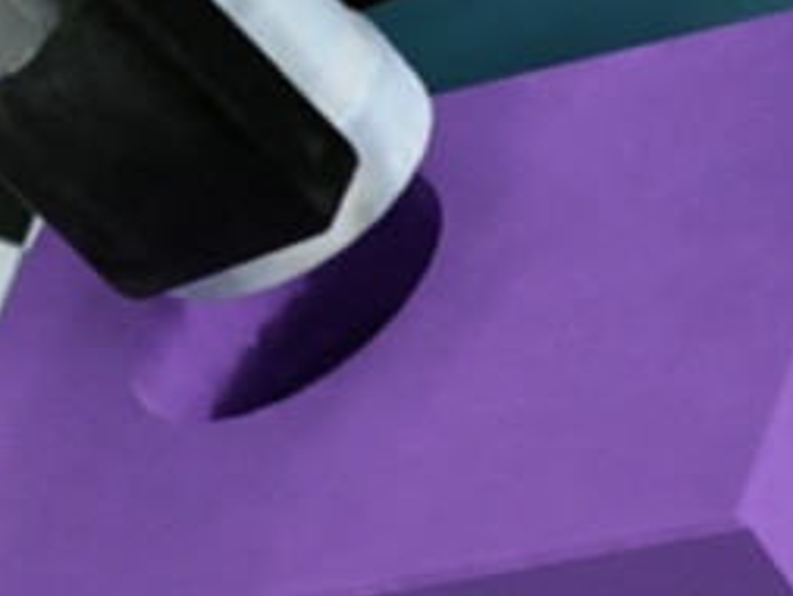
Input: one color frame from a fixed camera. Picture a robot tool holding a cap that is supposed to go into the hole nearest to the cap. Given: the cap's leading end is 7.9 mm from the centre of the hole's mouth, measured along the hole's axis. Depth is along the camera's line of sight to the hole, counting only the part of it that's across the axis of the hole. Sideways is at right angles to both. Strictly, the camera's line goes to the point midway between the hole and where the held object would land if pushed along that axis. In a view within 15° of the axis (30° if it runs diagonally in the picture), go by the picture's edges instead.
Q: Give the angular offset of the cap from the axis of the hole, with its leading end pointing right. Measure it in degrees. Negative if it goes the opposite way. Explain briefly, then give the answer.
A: Leading end at (287, 185)
10 mm back along its center line: (221, 89)
If it were straight, that would be at (217, 89)
The difference has a component of 3.4 px right
At about 13.62 px/mm, that's 3.4 / 13.62 = 0.2 mm
Its tail end leans asin(0.2 / 10) = 1° that way, so its leading end points left
Answer: -1
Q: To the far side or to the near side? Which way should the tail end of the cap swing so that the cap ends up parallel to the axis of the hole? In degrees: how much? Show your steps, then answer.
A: If it were straight, the cap would be seen about 60° from end-on
It's seen about 58° from end-on
Its tail end leans 60 - 58 = 2° to the near side, so its leading end points to the far side
Answer: 2° to the far side
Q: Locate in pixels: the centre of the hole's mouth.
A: (284, 290)
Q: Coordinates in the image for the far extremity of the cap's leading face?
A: (235, 115)
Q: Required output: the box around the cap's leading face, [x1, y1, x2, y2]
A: [141, 68, 436, 306]
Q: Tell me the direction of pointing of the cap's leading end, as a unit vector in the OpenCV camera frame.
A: [0.48, 0.69, 0.53]
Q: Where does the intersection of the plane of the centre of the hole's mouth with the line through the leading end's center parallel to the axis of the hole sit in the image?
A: (341, 258)
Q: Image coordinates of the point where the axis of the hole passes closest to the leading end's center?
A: (229, 217)
